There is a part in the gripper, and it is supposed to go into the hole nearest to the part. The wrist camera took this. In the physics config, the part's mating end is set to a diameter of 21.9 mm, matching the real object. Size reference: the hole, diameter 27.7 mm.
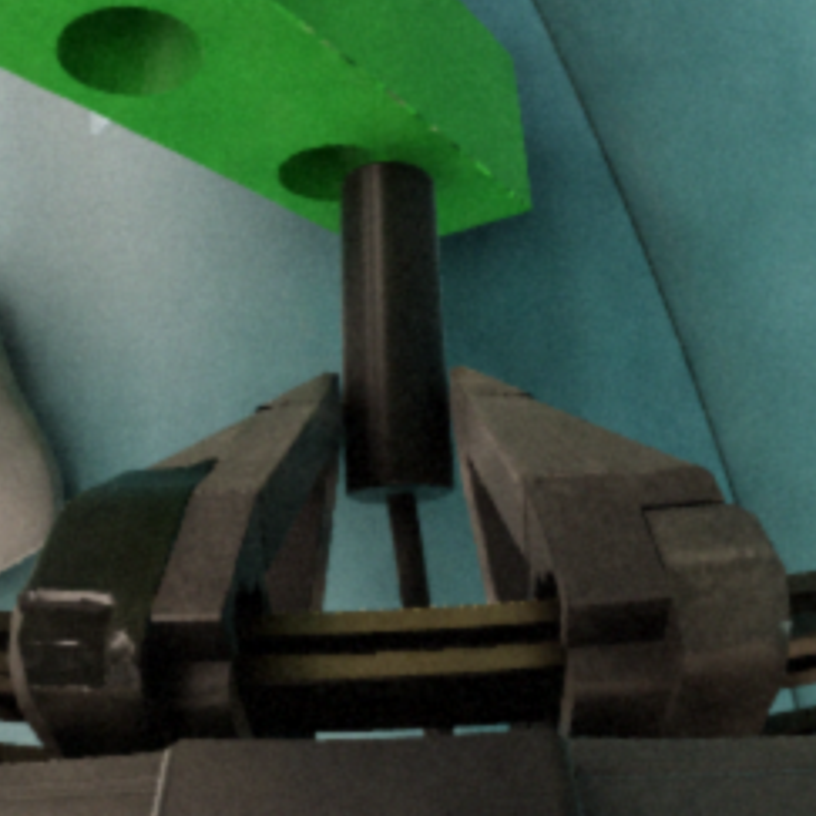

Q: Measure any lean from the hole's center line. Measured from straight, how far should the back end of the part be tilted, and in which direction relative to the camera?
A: 5°, away from the camera
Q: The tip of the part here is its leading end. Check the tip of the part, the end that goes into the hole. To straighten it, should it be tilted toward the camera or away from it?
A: Toward the camera
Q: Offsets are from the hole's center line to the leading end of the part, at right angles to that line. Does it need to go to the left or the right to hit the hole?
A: left
